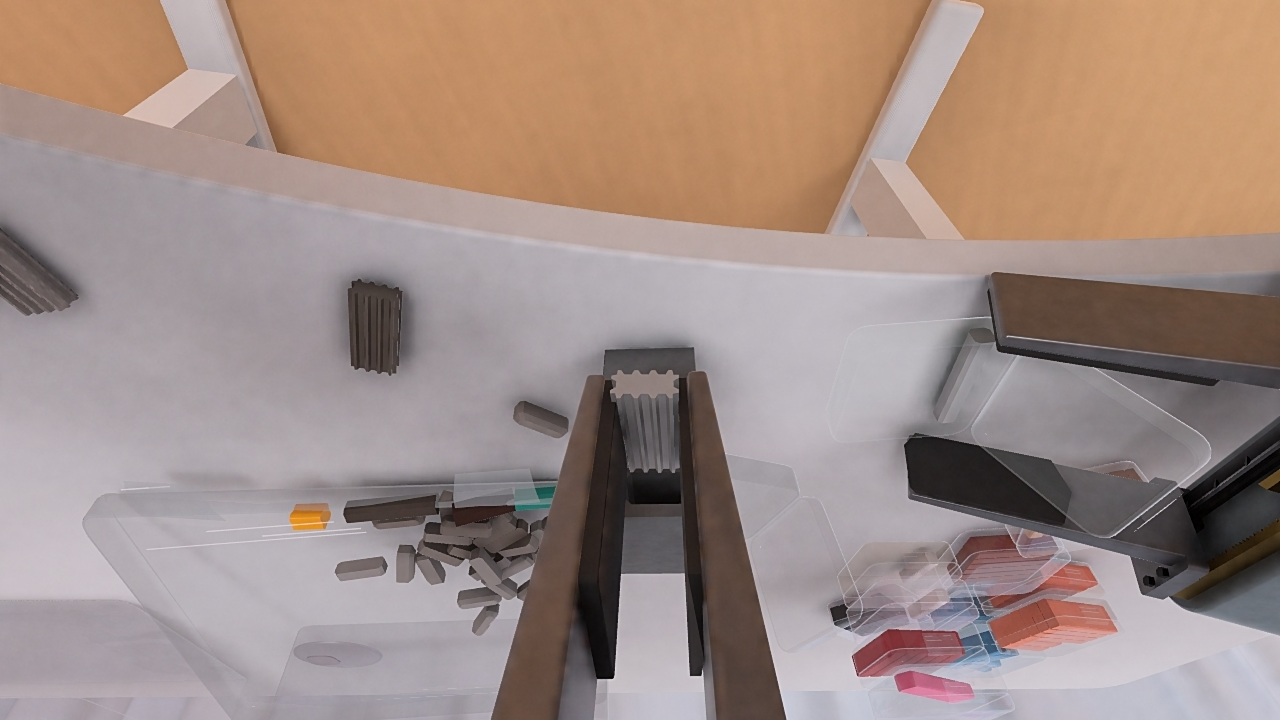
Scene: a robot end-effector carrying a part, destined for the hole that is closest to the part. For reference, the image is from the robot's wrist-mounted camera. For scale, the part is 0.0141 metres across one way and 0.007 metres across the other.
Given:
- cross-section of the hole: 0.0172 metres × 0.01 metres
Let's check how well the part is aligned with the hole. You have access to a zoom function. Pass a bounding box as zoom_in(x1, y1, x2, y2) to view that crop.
zoom_in(500, 320, 760, 580)
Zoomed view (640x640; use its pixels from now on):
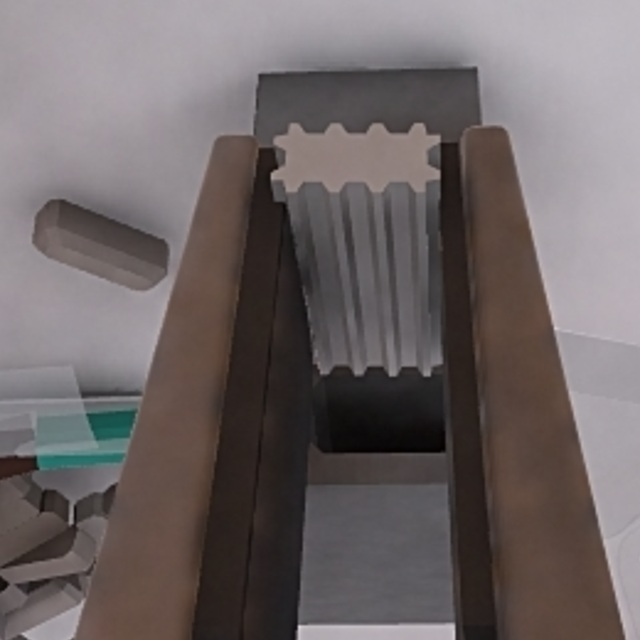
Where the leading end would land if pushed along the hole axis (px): (380, 413)
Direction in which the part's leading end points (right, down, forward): [0.06, 0.59, 0.81]
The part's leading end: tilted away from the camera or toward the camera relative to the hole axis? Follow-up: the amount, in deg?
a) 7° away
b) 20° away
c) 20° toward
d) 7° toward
a
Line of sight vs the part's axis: 26°
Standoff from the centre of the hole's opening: 14.2 mm
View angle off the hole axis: 30°
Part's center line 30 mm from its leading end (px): (359, 195)
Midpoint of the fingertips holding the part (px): (367, 260)
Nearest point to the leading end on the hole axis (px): (380, 344)
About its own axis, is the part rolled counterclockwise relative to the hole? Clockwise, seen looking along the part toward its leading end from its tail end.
No
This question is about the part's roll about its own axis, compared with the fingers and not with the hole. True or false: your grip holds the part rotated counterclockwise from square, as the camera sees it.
False
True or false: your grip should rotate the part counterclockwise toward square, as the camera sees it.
True
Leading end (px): (375, 344)
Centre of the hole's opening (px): (385, 413)
